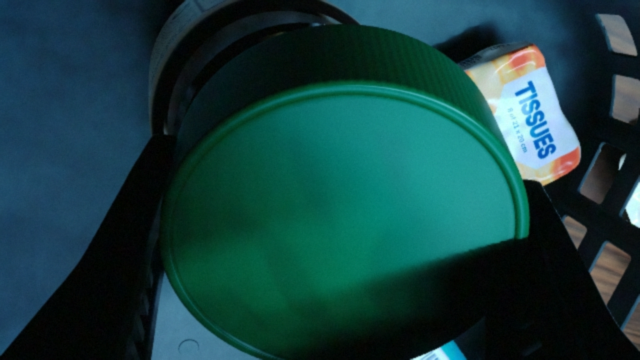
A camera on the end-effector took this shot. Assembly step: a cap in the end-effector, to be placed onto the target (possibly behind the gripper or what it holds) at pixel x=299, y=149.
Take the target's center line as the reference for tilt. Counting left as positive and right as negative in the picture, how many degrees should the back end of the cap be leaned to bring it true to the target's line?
-12°
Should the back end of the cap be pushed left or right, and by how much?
Right, 12°
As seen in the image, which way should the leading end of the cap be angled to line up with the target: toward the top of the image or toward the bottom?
bottom
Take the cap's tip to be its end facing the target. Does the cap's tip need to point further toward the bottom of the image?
Yes
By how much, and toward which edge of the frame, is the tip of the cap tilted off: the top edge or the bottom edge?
13° toward the top edge
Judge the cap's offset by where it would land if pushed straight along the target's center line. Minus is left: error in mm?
3.7 mm
